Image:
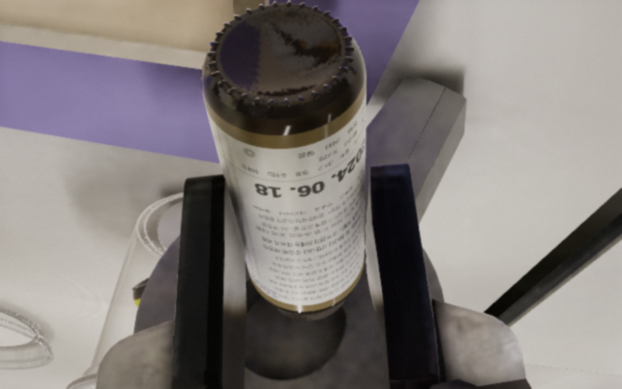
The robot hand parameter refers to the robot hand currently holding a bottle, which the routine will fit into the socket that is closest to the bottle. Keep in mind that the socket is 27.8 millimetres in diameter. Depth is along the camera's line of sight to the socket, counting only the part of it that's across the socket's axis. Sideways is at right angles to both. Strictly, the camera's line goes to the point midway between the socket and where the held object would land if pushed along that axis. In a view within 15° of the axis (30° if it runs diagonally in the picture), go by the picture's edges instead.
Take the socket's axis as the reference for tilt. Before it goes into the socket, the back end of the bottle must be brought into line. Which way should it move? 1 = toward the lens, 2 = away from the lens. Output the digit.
1
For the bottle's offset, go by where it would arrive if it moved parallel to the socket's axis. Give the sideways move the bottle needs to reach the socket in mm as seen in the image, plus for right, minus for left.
-8.0 mm
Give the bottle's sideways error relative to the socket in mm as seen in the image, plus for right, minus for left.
+8.0 mm
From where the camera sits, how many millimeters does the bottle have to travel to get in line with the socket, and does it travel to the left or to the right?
8.0 mm, to the left
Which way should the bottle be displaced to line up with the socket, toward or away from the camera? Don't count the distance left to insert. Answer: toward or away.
toward
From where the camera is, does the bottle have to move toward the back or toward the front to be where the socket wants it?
front
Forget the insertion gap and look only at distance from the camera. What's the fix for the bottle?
Move it toward the camera.
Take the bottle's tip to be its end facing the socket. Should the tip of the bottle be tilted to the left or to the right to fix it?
The tip should be tilted to the right.
